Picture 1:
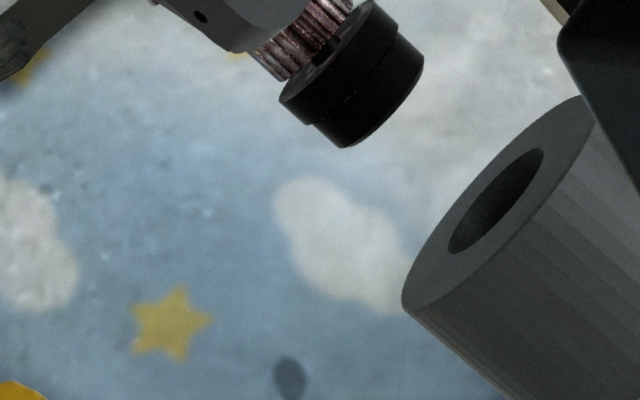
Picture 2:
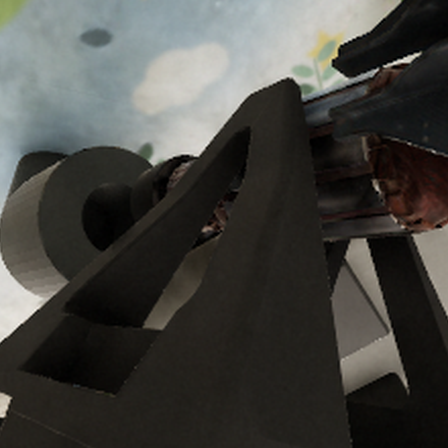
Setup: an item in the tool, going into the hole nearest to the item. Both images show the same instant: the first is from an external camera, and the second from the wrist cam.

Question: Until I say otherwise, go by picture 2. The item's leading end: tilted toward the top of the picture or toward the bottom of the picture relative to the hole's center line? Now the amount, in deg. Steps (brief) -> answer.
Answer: Leading end at (162,204)
50 mm back along its center line: (261,181)
If it were straight, that would be at (266,171)
The difference has a component of 8.8 px toward the bottom of the picture
At about 3.6 px/mm, that's 8.8 / 3.6 = 2.4 mm
Its rear end leans asin(2.4 / 50) = 3° that way, so its leading end points toward the top of the picture
So: Up, 3°

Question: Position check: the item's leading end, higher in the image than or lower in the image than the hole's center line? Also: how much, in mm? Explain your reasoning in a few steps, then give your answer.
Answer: Leading end at (162,204), hole at (118,218)
Gap along the axis ≈ 31.6 mm
Pushed straight in, it lands at (117,218)
Its miss has a component of 0.4 px toward the top of the picture
Scale that way ≈ 2.5 px/mm
Offset = 0.4 / 2.5 = 0.2 mm
So: Higher, 0.2 mm

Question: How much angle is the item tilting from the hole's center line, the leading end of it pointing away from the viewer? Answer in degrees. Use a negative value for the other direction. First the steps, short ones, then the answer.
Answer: If it were straight, the item would be seen about 36° from end-on
It's seen about 33° from end-on
Its rear end leans 36 - 33 = 3° toward the viewer, so its leading end points away from the viewer
So: +3

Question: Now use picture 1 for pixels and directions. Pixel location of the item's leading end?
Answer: (384,105)

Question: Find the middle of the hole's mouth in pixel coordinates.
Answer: (495,200)

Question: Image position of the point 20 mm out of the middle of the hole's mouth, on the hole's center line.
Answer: (425,139)

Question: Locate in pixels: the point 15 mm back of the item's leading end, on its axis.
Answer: (332,57)

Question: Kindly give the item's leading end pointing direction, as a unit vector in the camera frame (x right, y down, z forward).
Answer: [0.73, 0.65, 0.22]

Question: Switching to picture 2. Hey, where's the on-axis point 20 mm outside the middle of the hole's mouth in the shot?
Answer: (145,210)

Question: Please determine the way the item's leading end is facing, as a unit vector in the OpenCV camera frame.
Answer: [-0.70, 0.16, 0.69]

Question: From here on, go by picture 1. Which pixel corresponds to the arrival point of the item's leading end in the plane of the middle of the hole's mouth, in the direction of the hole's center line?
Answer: (494,201)
